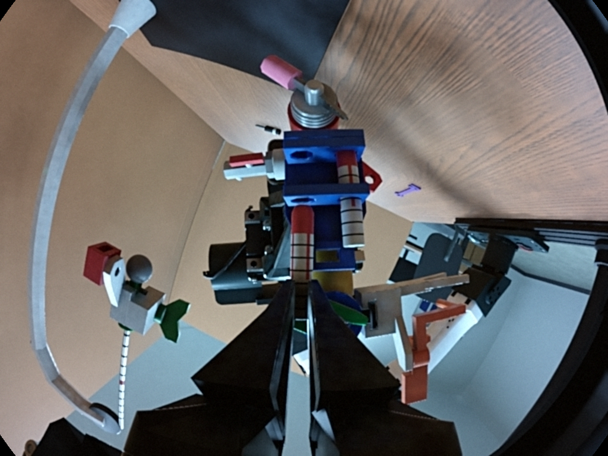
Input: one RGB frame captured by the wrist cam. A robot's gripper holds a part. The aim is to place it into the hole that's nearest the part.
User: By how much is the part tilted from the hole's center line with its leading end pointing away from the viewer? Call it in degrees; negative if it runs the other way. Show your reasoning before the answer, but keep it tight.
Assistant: If it were straight, the part would be seen about 78° from end-on
It's seen about 77° from end-on
Its rear end leans 78 - 77 = 1° toward the viewer, so its leading end points away from the viewer
=> 1
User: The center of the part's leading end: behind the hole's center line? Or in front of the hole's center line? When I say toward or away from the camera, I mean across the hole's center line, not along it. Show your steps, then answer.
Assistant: Leading end at (302, 205), hole at (303, 200)
Gap along the axis ≈ 2.9 mm
Pushed straight in, it lands at (302, 199)
Its miss has a component of 1.6 px toward the viewer
Scale that way ≈ 0.54 px/mm
Offset = 1.6 / 0.54 = 3.0 mm
=> in front
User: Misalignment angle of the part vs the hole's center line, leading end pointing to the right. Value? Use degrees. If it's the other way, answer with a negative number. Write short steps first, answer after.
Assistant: Leading end at (302, 205)
30 mm back along its center line: (301, 279)
If it were straight, that would be at (306, 279)
The difference has a component of 4.6 px to the left
At about 2.48 px/mm, that's 4.6 / 2.48 = 1.9 mm
Its rear end leans asin(1.9 / 30) = 4° that way, so its leading end points to the right
=> 4
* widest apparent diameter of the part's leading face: 19 px
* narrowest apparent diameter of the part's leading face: 4 px
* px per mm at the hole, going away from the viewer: 0.5
